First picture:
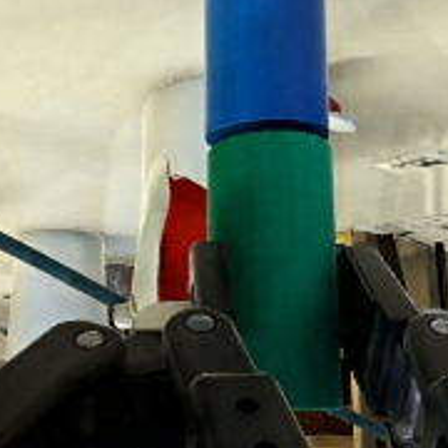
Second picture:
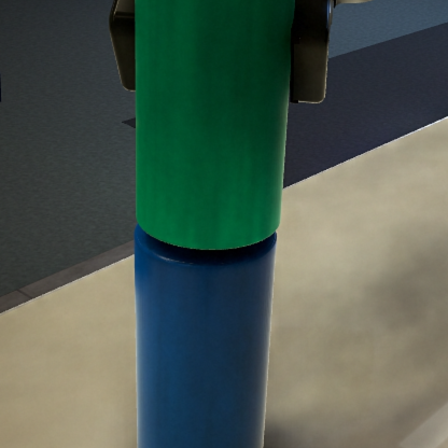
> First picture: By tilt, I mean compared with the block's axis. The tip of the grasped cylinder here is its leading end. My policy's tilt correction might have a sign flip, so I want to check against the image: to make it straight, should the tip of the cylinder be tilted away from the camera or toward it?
The tip should be tilted toward the camera.

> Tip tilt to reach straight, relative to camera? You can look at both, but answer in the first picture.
3° toward the camera.
